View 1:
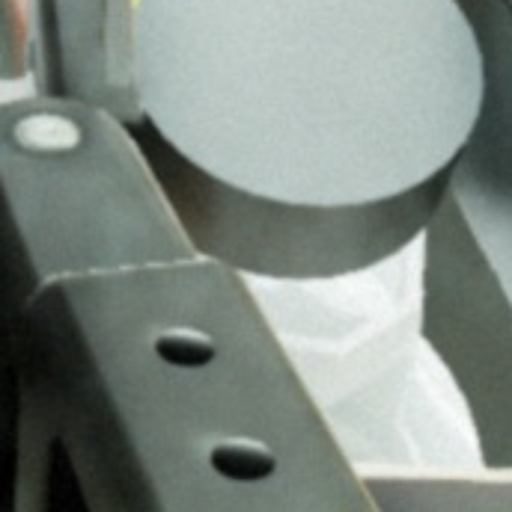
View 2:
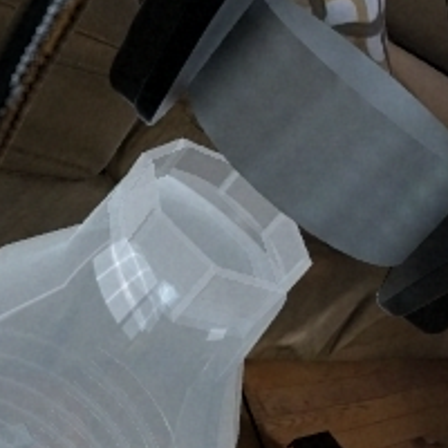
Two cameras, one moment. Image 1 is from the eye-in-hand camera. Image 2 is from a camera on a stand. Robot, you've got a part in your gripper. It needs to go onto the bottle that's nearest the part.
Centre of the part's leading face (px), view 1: (281, 134)
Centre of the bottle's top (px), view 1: (297, 244)
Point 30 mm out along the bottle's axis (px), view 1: (350, 21)
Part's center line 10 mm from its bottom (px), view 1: (300, 69)
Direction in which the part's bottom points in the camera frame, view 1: [-0.01, 0.59, 0.81]
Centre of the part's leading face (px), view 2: (302, 165)
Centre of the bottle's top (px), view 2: (229, 211)
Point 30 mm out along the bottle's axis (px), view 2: (396, 16)
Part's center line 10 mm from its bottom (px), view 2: (362, 94)
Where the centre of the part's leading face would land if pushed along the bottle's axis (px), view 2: (239, 237)
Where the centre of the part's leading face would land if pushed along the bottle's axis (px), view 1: (264, 216)
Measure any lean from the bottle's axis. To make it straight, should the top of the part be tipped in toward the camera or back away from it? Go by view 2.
It should be tipped 6 degrees in toward the camera.
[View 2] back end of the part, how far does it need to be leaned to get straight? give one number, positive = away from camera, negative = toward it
-6°
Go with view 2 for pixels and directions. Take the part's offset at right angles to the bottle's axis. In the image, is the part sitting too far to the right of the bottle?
Yes
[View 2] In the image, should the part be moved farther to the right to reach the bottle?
No
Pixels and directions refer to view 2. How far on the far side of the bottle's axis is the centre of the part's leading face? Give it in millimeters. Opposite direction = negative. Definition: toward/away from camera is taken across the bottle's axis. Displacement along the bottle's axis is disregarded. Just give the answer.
-3.0
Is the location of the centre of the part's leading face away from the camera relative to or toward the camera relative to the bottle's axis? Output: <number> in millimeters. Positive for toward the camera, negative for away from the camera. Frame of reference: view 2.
+3.0
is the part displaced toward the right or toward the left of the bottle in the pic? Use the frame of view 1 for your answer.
toward the left
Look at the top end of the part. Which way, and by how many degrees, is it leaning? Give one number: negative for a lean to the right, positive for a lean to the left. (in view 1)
-2°
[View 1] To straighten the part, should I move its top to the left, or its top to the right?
Top to the left
